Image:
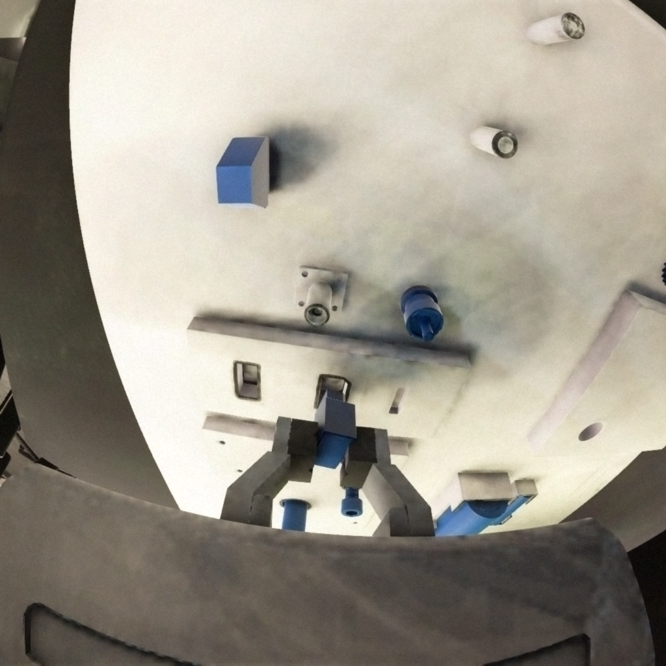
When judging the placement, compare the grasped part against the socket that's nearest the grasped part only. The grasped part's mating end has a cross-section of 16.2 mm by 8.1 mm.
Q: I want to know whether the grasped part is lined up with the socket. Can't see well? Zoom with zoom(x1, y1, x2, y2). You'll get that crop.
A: zoom(260, 340, 410, 490)
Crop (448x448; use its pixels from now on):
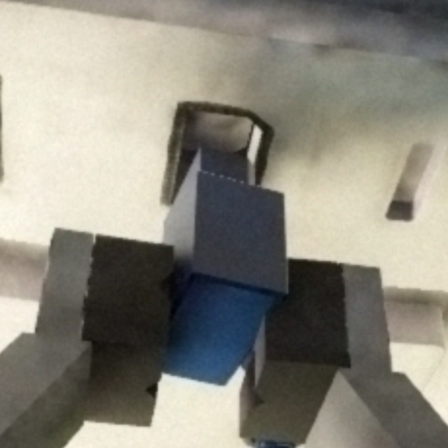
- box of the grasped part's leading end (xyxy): [163, 144, 259, 235]
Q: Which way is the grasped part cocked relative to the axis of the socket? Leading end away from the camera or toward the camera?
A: away
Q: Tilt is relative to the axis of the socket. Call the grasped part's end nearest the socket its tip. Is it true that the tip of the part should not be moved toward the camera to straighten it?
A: No
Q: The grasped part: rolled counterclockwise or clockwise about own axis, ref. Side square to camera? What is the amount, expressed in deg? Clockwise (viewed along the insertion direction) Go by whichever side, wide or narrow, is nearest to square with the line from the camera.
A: clockwise, 18°
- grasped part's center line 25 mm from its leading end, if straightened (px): [199, 344]
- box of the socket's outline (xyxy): [171, 110, 261, 210]
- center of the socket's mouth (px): [216, 164]
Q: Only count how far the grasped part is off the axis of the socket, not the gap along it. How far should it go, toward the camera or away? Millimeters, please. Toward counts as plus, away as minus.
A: -0.6 mm
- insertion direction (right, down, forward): [0.04, -0.60, 0.80]
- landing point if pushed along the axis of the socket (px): [211, 160]
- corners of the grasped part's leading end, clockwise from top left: [201, 144], [259, 160], [217, 235], [163, 221]
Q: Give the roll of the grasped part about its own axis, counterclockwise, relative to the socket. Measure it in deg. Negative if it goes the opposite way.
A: -12
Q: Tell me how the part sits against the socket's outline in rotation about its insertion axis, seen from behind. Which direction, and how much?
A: Clockwise, 12 degrees
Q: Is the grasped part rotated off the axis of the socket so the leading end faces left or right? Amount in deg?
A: left, 1°
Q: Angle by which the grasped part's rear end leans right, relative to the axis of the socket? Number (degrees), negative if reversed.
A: +1
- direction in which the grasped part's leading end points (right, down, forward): [0.02, -0.56, 0.83]
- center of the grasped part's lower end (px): [209, 192]
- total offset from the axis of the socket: 0.9 mm
